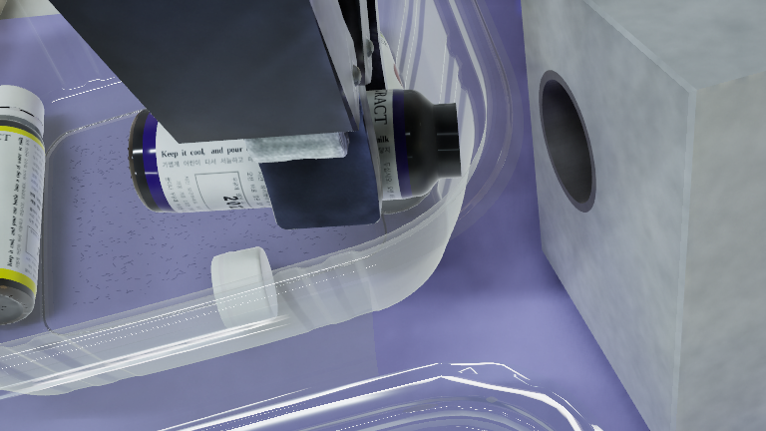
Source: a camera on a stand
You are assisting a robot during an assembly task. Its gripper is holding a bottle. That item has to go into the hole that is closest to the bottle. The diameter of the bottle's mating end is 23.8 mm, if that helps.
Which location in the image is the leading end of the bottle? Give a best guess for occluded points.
(459, 140)
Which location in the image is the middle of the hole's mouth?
(565, 141)
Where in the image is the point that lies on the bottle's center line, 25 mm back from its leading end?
(344, 148)
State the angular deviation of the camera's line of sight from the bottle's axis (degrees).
89
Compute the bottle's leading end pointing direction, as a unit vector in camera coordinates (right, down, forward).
[0.99, -0.06, -0.08]
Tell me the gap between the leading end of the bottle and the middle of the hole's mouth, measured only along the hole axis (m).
0.0253
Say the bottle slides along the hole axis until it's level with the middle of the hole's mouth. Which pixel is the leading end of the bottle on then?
(571, 109)
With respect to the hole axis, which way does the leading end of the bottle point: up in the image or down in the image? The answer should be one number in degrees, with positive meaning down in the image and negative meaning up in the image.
12
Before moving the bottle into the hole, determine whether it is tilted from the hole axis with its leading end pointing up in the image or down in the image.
down
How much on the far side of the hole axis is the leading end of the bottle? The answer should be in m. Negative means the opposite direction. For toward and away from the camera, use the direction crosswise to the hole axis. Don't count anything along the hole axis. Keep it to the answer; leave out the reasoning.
-0.0099
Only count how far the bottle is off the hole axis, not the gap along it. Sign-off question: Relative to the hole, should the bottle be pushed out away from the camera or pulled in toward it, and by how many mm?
Out away from the camera, 9.9 mm
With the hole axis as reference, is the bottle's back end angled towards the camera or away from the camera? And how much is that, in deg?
8 degrees away
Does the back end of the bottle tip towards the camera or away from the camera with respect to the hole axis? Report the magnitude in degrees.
8 degrees away
